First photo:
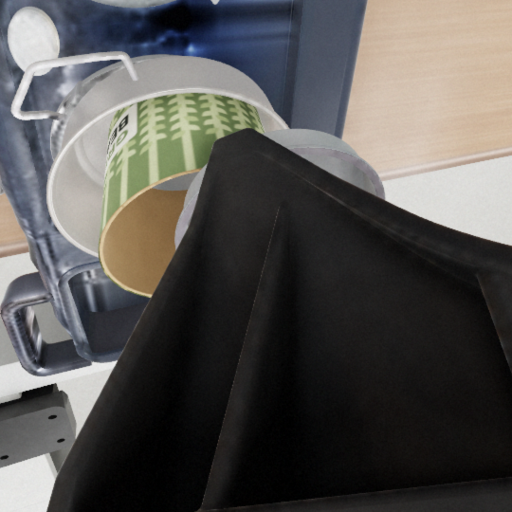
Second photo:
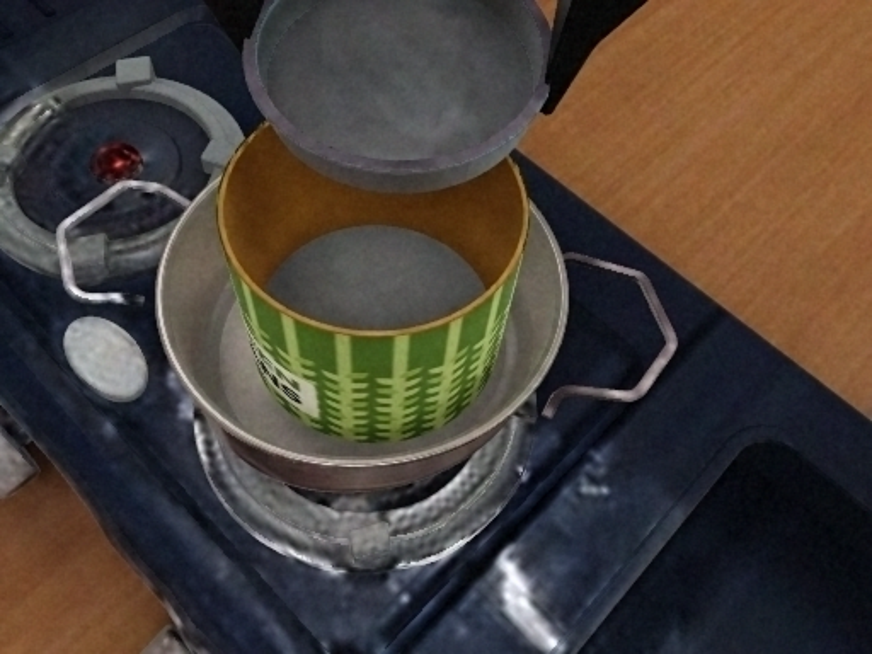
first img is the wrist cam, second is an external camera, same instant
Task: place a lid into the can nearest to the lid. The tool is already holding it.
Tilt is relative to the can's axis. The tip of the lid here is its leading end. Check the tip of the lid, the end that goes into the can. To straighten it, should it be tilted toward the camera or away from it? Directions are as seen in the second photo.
Toward the camera
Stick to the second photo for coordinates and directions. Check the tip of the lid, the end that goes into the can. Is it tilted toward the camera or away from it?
Away from it
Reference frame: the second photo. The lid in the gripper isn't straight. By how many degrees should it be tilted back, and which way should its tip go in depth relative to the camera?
2.7°, tip toward the camera
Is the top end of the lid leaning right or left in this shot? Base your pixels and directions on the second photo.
Left.
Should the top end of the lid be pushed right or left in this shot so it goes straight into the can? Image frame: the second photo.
Right.
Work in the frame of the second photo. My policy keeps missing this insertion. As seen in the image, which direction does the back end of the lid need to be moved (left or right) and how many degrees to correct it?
Right, 2.2 degrees
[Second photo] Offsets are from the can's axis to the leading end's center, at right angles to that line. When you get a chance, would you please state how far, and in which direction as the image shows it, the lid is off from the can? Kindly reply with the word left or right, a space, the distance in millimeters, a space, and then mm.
right 4.7 mm
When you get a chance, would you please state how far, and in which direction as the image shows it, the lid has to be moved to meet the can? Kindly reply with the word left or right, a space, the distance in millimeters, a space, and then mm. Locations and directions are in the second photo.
left 4.7 mm
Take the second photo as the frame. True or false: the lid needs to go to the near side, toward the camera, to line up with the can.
True
